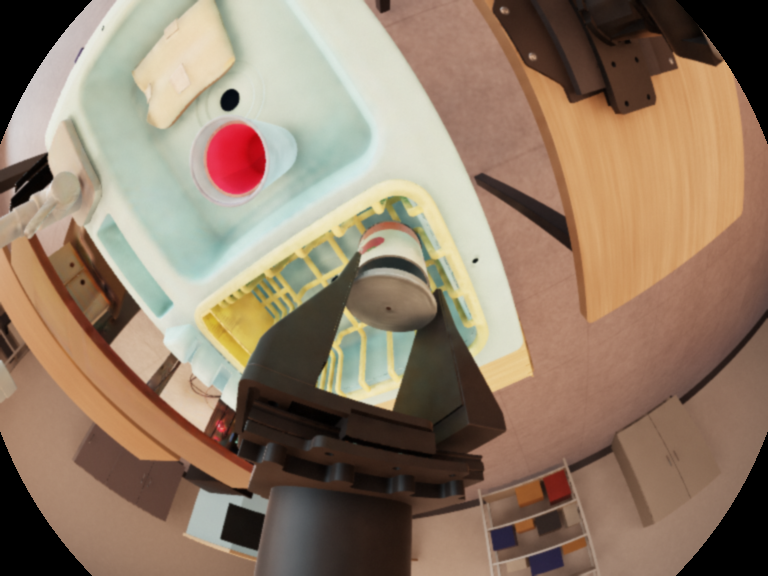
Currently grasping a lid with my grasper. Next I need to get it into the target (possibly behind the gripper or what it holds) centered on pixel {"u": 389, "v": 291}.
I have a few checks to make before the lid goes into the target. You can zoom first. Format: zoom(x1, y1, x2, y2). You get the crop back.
zoom(290, 210, 450, 370)
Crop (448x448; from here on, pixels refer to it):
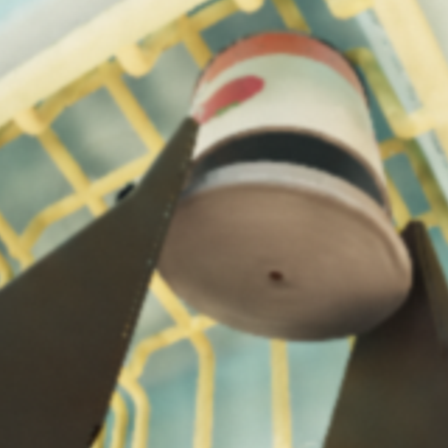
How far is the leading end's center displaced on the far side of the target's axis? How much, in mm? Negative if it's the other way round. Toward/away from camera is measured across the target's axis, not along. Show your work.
Leading end at [284, 241], target at [279, 228]
Gap along the axis ≈ 12.4 mm
Pushed straight in, it lands at [283, 206]
Its miss has a component of 21.3 px nearer to the camera
Scale that way ≈ 4.44 px/mm
Offset = 21.3 / 4.44 = 4.8 mm
So: -4.8
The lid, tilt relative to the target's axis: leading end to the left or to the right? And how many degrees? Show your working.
Leading end at [284, 241]
10 mm back along its center line: [274, 287]
If it were straight, that would be at [285, 273]
The difference has a component of 10.5 px to the left
At about 5.9 px/mm, that's 10.5 / 5.9 = 1.8 mm
Its back end leans asin(1.8 / 10) = 10° that way, so its leading end points to the right
So: 10° right
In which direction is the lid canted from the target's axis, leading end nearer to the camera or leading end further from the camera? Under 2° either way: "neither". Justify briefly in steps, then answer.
If it were straight, the lid would be seen about 33° from end-on
It's seen about 53° from end-on
Its back end leans 53 - 33 = 20° further from the camera, so its leading end points nearer to the camera
So: nearer
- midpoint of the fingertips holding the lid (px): [301, 196]
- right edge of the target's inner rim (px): [386, 225]
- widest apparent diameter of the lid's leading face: 230 px
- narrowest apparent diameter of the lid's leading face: 141 px
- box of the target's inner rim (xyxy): [173, 130, 386, 313]
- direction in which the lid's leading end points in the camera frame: [0.17, -0.76, 0.62]
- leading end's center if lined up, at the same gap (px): [280, 263]
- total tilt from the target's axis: 22°
